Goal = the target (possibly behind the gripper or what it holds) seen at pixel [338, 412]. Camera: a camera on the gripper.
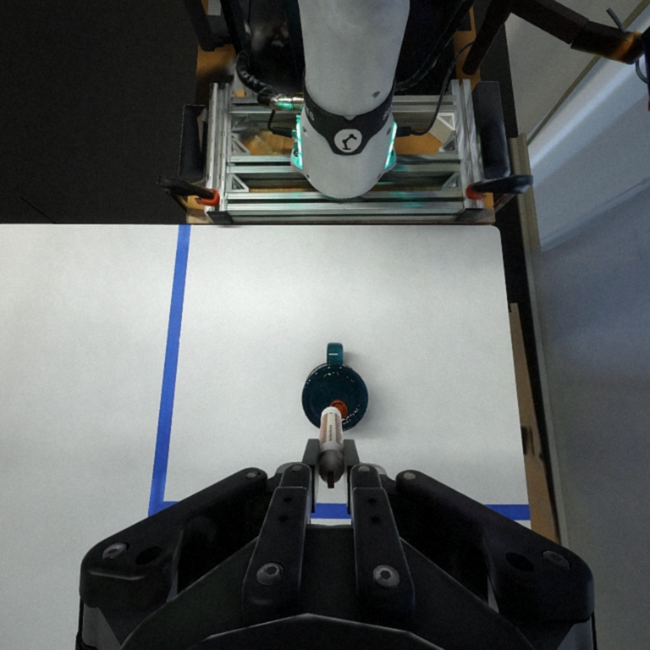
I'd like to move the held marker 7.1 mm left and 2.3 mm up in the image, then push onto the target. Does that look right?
Not yet. That move goes the wrong way. Swing the held marker's rear end 4.7° up in the image, pivoting on its leading end. Move the held marker 7.1 mm right and 2.3 mm up in the image. Then push it straight on.
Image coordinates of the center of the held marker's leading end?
(331, 416)
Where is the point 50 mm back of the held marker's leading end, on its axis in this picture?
(331, 436)
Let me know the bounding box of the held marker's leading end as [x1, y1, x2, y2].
[321, 406, 341, 426]
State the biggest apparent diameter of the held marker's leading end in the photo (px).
20 px
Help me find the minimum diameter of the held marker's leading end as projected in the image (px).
19 px
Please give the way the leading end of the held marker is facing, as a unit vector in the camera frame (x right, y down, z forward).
[0.03, 0.07, 1.00]
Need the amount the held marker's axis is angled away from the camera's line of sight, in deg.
15.8°
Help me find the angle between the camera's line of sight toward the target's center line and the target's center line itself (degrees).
10.6°
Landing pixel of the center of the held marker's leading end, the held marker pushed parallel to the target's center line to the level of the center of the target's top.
(331, 414)
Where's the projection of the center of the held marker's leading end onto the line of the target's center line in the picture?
(339, 414)
